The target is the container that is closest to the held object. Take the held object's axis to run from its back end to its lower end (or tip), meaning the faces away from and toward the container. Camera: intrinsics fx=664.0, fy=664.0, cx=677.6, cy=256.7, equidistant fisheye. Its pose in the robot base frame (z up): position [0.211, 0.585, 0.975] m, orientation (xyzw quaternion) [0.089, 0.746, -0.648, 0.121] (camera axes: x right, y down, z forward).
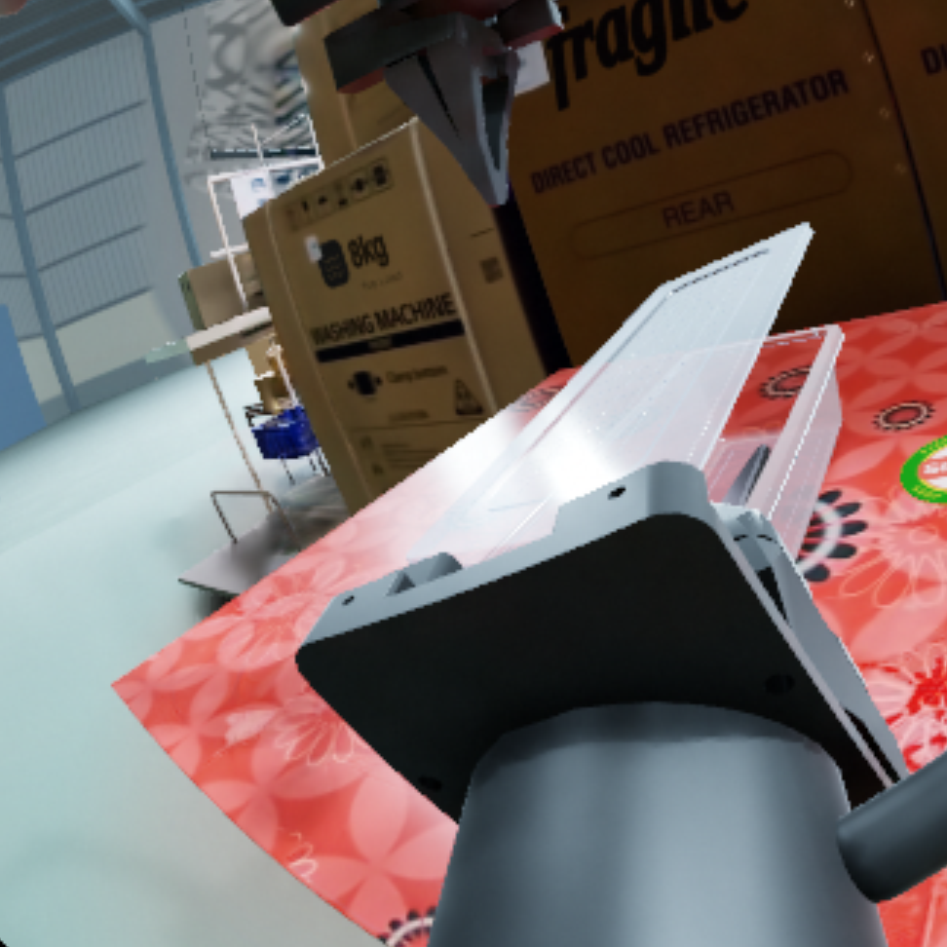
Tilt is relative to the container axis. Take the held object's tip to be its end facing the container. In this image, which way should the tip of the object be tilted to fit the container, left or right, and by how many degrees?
Left, 10.8 degrees
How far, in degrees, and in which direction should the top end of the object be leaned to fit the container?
10.8° to the right
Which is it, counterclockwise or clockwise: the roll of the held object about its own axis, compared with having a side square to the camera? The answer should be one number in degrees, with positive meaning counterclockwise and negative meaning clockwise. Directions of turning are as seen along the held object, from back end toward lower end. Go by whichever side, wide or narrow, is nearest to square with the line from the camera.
-30.6
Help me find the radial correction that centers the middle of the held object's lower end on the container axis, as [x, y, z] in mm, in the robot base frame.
[-0.4, 0.6, 0.0]
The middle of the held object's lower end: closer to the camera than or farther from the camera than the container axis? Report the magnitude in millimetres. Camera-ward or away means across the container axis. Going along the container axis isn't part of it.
Hard to tell from this view: somewhere between 5.0 mm closer and 11.0 mm farther. A closer look or another angle would help.
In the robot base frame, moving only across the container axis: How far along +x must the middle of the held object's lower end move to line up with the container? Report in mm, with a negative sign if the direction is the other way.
-0.4
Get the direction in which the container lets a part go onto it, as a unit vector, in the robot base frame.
[0.00, 0.00, -1.00]
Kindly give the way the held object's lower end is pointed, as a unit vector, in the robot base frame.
[-0.19, -0.03, -0.98]
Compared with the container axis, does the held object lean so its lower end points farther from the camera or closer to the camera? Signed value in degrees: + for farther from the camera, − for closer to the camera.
0.2
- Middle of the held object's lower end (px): (665, 360)
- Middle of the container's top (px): (690, 435)
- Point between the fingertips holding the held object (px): (659, 505)
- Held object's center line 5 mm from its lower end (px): (660, 351)
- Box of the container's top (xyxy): [430, 322, 842, 632]
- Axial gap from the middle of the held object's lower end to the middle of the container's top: 40.8 mm
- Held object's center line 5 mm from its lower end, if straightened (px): (662, 351)
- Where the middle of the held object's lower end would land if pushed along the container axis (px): (690, 435)
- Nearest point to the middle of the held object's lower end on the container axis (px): (666, 360)
